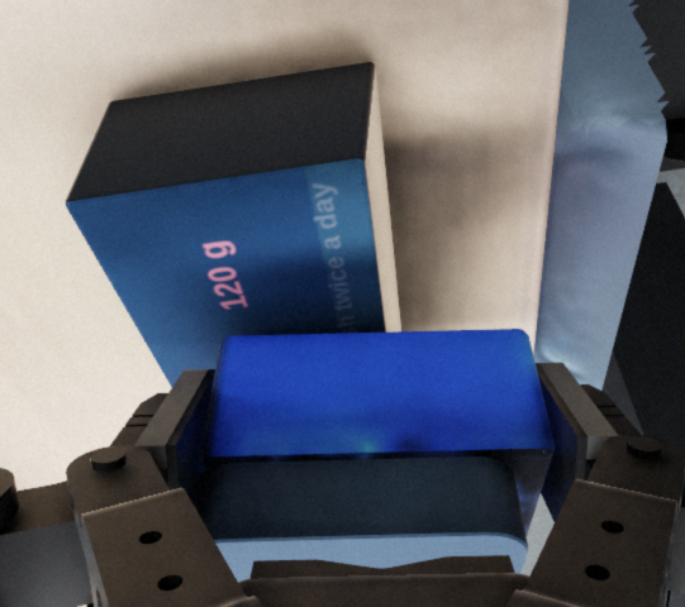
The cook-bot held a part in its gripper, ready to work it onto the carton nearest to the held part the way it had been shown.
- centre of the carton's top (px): [295, 416]
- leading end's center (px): [372, 419]
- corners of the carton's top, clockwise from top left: [57, 198], [367, 157], [413, 523], [259, 543]
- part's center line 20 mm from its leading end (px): [374, 495]
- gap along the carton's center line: 10 mm
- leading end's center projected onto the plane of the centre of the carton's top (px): [368, 382]
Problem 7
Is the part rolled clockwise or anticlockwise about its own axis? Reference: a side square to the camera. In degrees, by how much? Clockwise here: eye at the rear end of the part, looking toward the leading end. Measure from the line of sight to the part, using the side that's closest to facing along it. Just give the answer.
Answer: 0°
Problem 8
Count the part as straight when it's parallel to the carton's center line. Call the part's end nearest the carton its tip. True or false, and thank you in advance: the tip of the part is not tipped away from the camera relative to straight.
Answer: False
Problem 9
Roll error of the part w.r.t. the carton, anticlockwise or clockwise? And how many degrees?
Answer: 5° clockwise
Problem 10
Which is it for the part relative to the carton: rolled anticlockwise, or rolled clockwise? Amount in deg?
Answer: 5° clockwise
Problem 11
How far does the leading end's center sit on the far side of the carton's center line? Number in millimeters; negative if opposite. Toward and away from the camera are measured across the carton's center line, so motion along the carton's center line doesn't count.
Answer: -13
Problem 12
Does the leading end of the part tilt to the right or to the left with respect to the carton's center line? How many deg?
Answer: 4° right
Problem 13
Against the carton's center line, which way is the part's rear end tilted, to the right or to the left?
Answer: left
